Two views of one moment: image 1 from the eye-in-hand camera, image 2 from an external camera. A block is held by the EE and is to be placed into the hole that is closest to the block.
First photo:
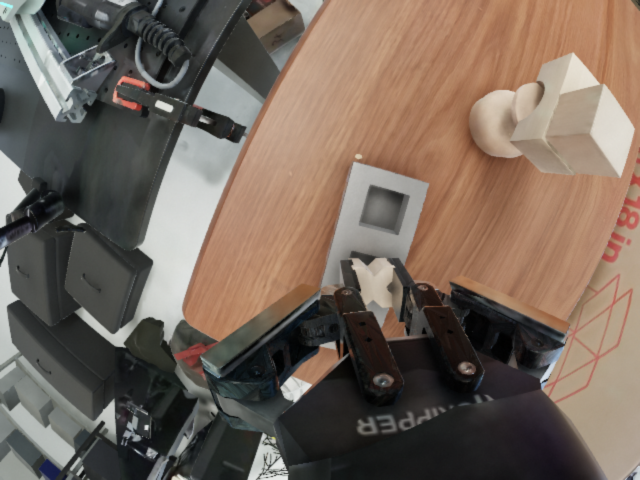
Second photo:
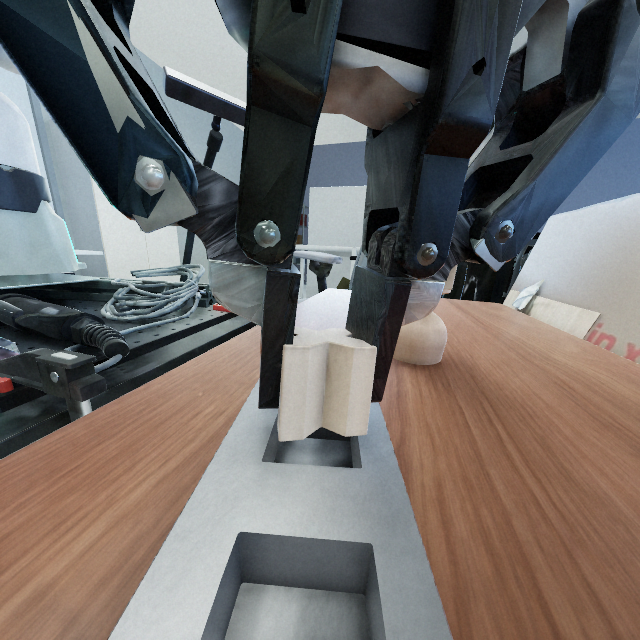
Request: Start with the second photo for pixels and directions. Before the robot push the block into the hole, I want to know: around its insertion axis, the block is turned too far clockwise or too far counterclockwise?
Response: Too far counterclockwise
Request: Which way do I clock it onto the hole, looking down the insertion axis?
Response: Clockwise
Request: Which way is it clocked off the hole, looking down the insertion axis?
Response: Counterclockwise
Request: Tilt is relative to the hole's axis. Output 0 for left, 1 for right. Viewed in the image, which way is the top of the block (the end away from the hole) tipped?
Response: 1
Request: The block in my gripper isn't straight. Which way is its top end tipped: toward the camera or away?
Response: Away from the camera.
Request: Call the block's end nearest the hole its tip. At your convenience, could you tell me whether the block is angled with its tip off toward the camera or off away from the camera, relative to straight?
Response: Toward
